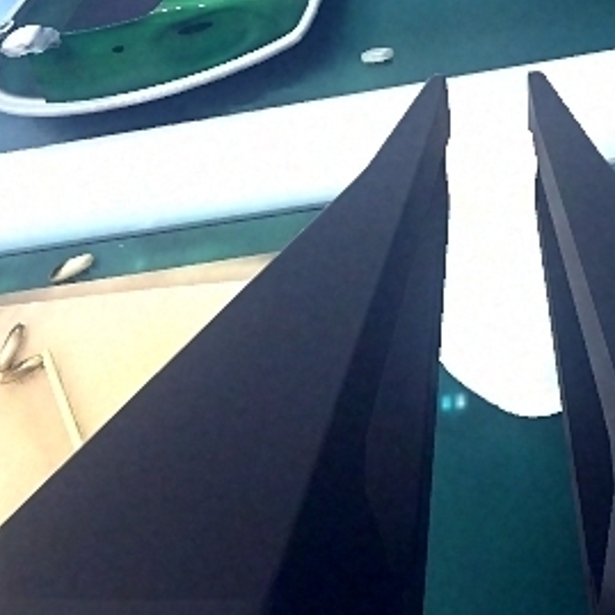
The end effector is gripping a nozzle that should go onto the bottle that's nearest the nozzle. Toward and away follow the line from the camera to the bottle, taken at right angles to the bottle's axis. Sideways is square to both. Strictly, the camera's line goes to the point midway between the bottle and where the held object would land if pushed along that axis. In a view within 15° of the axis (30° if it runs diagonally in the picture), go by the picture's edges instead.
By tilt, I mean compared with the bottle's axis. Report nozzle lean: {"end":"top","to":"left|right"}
{"end":"top","to":"right"}
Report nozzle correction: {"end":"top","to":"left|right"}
{"end":"top","to":"left"}
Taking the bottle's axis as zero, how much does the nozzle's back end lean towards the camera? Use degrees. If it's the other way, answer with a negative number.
-2.5
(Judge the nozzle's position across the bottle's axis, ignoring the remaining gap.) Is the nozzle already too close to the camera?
No
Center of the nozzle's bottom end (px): (493, 200)
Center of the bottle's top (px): (490, 227)
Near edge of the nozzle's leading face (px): (514, 243)
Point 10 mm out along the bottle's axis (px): (481, 209)
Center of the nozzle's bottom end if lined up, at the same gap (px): (486, 220)
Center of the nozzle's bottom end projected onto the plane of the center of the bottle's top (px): (496, 208)
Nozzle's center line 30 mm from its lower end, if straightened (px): (461, 131)
